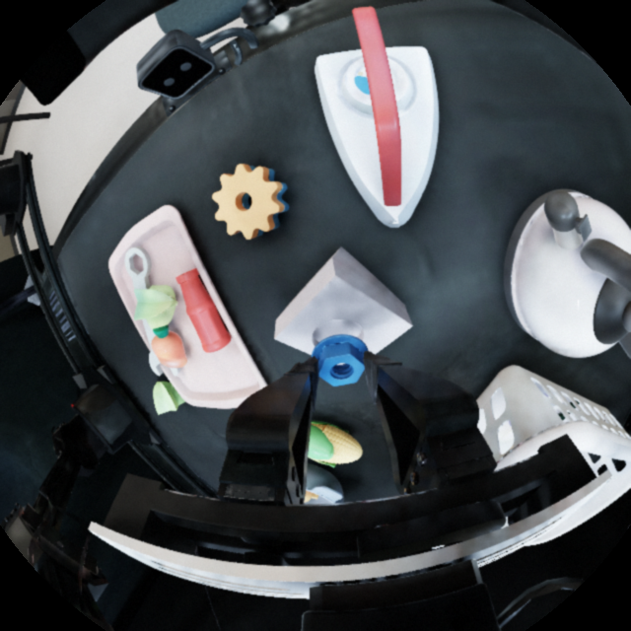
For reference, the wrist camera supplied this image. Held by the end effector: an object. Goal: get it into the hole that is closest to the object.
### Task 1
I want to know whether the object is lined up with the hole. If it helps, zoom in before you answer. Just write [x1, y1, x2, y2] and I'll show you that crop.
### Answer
[270, 290, 390, 410]
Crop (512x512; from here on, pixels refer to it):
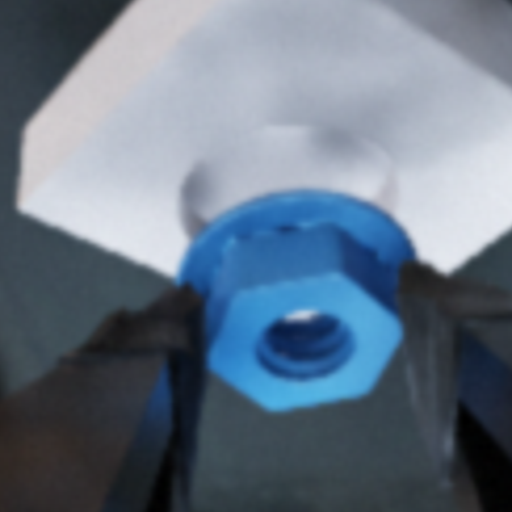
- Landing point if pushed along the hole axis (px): (282, 170)
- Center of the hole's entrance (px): (289, 203)
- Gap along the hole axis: 21.5 mm
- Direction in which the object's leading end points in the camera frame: [-0.01, -0.56, 0.83]
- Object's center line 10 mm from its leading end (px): (304, 334)
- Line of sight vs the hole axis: 50°
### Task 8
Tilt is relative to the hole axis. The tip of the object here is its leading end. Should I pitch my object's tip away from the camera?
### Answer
No.
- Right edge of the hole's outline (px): (400, 187)
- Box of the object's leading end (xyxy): [174, 186, 418, 365]
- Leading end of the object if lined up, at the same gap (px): (304, 314)
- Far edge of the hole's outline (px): (298, 270)
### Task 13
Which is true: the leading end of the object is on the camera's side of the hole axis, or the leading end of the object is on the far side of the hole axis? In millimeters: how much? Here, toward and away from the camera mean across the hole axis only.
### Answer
Camera's side, 8.0 mm
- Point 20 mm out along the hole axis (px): (303, 306)
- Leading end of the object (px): (297, 282)
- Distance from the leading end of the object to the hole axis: 8.0 mm
